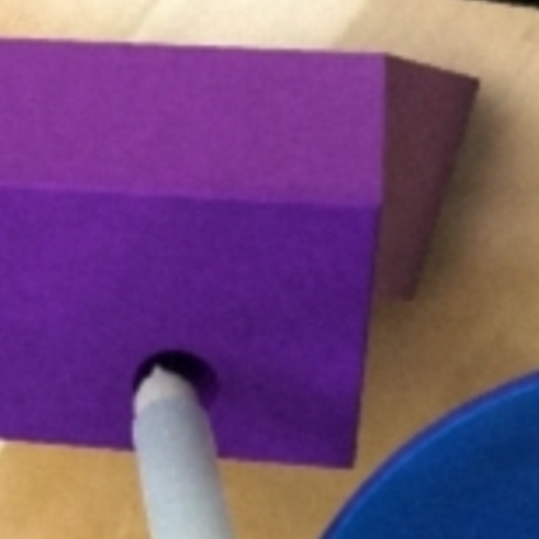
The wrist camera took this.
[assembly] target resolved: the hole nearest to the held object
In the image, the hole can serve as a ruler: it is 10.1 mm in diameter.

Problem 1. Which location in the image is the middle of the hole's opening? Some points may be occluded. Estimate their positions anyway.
(175, 386)
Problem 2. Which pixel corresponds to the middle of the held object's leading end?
(158, 368)
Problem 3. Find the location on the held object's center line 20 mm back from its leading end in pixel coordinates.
(177, 457)
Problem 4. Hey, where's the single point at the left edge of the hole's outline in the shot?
(132, 379)
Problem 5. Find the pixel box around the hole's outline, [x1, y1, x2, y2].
[132, 350, 219, 422]
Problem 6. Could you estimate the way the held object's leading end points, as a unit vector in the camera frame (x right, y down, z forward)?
[0.03, -0.48, 0.88]
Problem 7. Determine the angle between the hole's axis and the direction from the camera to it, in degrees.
34
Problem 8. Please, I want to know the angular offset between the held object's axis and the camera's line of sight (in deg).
28
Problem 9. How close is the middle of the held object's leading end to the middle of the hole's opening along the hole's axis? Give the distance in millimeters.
6.9 mm
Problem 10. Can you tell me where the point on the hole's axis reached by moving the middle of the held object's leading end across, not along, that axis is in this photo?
(170, 419)
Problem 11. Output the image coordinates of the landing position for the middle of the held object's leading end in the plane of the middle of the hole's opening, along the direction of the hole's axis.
(164, 336)
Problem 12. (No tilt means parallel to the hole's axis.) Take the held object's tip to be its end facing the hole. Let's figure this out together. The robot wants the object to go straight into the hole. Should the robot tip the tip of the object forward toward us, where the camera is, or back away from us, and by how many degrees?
Forward toward us, 7 degrees.
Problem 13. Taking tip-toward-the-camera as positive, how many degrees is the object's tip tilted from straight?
-7 degrees
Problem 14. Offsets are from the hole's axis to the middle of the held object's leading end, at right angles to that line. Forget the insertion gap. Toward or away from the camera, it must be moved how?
Away from the camera
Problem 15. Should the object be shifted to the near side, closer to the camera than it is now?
No
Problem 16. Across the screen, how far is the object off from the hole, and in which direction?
2.3 mm to the left
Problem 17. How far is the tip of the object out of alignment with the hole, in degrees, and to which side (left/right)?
10 degrees, left
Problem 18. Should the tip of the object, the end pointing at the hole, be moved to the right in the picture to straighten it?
Yes
